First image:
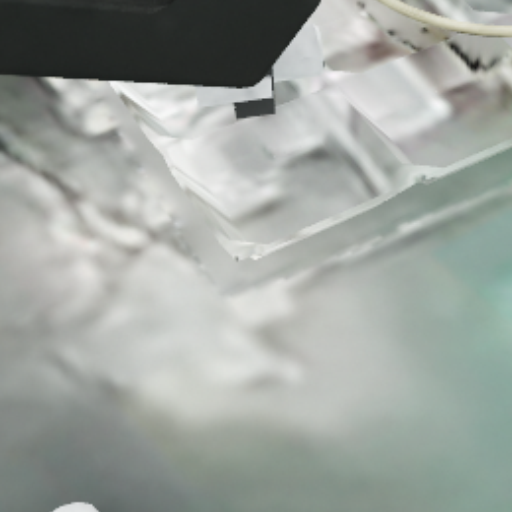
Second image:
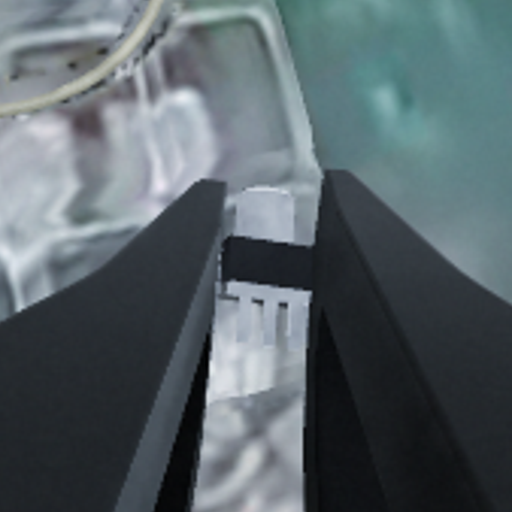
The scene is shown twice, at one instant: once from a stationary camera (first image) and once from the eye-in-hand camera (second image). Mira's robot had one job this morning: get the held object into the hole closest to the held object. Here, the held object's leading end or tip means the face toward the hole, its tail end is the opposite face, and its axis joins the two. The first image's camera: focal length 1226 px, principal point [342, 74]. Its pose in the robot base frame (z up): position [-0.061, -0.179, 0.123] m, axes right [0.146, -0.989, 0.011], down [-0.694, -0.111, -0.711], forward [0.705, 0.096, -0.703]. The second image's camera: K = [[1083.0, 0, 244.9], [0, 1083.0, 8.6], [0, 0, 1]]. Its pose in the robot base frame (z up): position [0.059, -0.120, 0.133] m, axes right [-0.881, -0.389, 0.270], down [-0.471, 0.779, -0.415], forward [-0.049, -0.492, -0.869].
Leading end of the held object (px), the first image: [250, 87]
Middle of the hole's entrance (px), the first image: [288, 166]
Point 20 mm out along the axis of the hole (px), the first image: [285, 47]
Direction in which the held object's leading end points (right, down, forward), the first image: [0.00, 0.71, 0.71]
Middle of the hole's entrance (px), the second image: [269, 271]
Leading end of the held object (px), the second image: [248, 281]
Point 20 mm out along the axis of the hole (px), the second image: [326, 231]
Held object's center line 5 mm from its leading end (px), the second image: [261, 272]
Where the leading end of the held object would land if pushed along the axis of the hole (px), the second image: [226, 297]
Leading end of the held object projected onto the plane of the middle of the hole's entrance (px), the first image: [253, 140]
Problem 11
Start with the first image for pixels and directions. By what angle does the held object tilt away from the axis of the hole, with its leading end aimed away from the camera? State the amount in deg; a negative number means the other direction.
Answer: 0
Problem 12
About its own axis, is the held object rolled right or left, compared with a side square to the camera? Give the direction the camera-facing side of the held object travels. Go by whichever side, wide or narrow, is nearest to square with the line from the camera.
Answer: Right
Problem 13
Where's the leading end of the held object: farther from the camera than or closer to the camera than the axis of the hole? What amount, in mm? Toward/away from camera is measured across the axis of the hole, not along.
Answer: Farther, 5 mm
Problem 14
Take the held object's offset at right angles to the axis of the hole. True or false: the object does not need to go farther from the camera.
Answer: True
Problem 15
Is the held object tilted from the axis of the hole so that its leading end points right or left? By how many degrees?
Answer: Right, 1 degree
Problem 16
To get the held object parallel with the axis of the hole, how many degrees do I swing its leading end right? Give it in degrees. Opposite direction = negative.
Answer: -1
